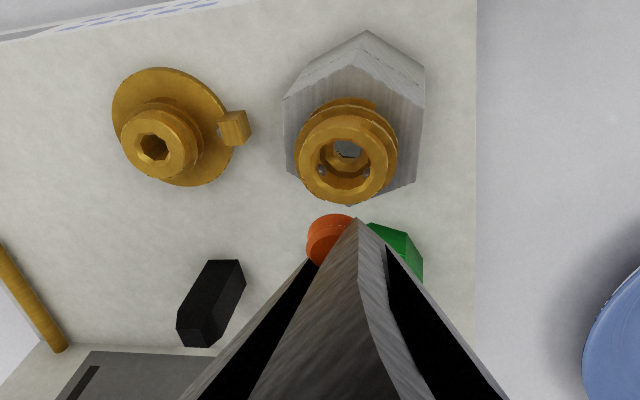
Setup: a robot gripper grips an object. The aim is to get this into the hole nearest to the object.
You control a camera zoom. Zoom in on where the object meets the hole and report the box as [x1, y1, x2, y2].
[230, 90, 440, 300]
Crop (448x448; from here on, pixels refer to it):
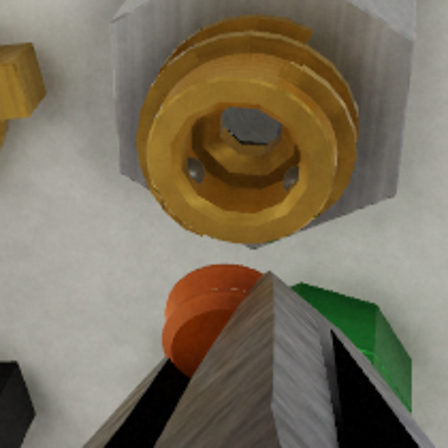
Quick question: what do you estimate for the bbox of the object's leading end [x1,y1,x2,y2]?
[166, 255, 287, 350]
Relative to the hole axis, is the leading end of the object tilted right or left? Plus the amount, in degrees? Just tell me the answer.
left, 8°
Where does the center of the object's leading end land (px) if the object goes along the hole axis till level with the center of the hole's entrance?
[245, 236]
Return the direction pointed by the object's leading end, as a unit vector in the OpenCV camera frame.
[0.05, -0.56, 0.82]
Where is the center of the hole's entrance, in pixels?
[238, 166]
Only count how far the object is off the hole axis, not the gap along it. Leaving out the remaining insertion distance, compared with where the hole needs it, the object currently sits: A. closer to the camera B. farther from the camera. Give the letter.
B
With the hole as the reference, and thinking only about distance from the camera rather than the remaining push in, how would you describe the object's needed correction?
Closer to the camera
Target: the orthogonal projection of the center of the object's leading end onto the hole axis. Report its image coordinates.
[218, 230]
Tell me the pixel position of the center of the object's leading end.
[226, 304]
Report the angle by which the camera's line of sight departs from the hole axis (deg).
30°
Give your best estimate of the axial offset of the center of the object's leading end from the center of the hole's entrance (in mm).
12.4 mm
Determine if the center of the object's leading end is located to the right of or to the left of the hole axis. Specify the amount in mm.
right, 2.8 mm
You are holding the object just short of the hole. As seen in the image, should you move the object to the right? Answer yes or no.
No
